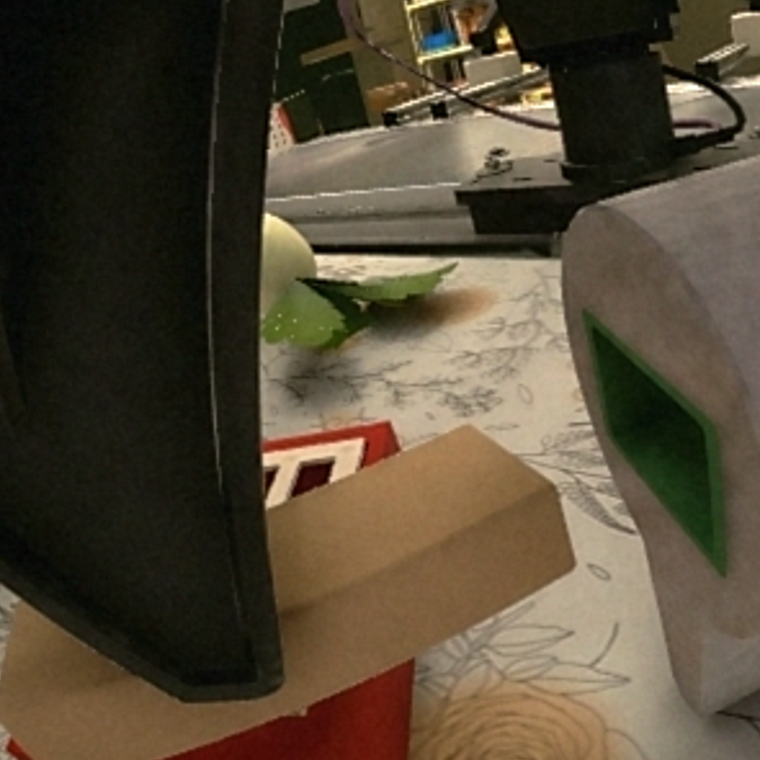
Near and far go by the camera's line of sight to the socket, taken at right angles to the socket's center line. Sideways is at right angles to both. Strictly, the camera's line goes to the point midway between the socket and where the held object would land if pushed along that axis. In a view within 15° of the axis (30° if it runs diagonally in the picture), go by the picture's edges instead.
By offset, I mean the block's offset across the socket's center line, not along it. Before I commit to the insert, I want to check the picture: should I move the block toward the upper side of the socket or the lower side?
Move it toward the upper side in the picture.
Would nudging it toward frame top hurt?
No
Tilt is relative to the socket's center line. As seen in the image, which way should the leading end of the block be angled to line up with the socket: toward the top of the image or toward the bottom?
bottom
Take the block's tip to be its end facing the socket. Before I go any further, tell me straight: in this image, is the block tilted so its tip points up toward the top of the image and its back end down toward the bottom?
Yes
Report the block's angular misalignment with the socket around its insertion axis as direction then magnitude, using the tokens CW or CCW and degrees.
CCW 5.0
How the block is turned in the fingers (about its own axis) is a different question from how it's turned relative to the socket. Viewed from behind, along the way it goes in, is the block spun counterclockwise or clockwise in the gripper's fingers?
clockwise
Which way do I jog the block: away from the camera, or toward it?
toward
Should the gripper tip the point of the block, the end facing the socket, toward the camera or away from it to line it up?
Toward the camera
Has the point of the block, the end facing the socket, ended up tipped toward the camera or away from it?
Away from it
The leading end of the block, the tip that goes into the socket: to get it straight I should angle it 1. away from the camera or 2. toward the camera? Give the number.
2
